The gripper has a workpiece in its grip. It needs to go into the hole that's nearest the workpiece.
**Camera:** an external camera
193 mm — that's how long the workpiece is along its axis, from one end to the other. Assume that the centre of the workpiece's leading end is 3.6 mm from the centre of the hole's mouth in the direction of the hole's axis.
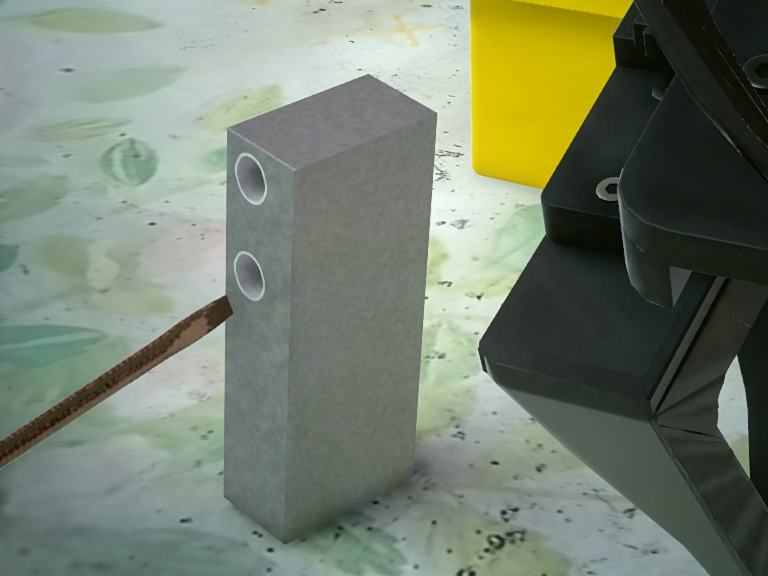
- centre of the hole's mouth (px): [249, 276]
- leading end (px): [229, 304]
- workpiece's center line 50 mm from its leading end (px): [57, 418]
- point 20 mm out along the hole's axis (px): [180, 305]
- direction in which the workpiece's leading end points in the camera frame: [0.74, -0.51, 0.44]
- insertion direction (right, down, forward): [0.74, -0.34, 0.58]
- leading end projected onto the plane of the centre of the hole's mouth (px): [241, 298]
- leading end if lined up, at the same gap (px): [237, 281]
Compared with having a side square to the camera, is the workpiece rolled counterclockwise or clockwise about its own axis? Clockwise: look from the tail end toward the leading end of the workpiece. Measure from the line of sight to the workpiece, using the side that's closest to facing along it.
clockwise
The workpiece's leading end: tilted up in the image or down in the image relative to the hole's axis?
up
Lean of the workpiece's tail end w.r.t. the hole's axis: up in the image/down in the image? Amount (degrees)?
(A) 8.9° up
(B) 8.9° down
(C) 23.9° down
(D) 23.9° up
B
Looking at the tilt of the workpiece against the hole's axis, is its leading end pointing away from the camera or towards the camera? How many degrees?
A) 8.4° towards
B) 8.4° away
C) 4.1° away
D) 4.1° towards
A
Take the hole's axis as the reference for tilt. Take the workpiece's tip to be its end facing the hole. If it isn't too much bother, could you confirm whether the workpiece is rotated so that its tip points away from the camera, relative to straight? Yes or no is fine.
No
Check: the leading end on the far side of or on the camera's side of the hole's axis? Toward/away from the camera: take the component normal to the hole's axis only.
far side
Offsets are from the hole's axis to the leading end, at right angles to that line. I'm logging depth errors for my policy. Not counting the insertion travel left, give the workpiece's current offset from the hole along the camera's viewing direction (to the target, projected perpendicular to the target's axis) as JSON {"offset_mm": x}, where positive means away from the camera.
{"offset_mm": 7.2}
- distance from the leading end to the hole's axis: 8.3 mm
